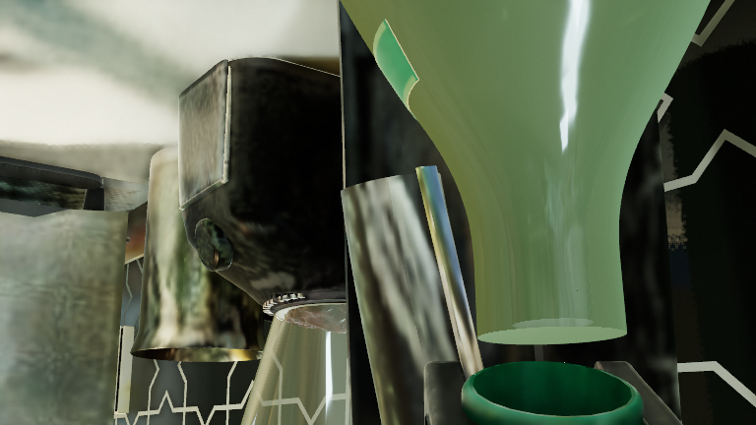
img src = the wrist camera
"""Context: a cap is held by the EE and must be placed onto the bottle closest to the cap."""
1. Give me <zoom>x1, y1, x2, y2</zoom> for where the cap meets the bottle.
<zoom>380, 175, 630, 425</zoom>
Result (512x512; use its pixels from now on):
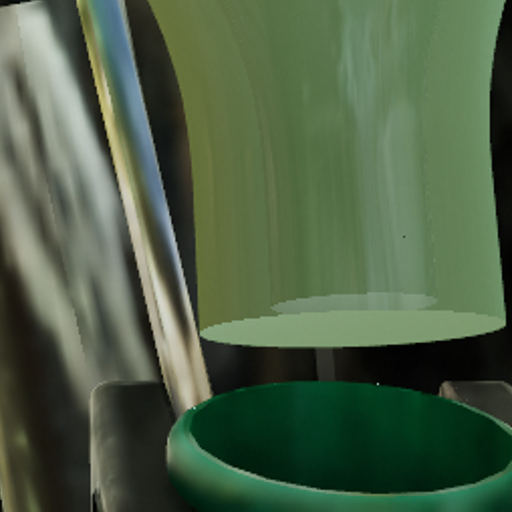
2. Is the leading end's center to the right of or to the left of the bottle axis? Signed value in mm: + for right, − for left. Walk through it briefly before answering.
Leading end at (350, 433), bottle at (350, 330)
Gap along the axis ≈ 8.2 mm
Pushed straight on, it lands at (343, 337)
Its miss has a component of 6.9 px left
Scale that way ≈ 11.93 px/mm
Offset = 6.9 / 11.93 = 0.6 mm
Answer: -0.6
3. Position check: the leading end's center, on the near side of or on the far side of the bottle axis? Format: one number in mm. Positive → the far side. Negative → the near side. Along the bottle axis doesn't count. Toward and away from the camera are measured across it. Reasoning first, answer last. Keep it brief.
Leading end at (350, 433), bottle at (350, 330)
Gap along the axis ≈ 8.2 mm
Pushed straight on, it lands at (343, 337)
Its miss has a component of 6.9 px to the far side
Scale that way ≈ 1.38 px/mm
Offset = 6.9 / 1.38 = 5.0 mm
Answer: 5.0
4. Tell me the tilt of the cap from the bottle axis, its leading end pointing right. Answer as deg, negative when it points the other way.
5
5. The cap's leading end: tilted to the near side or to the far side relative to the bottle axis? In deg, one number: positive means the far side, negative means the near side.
-23
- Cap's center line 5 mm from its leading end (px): (348, 489)
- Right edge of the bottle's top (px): (507, 324)
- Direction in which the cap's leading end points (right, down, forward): [0.00, -0.99, -0.13]
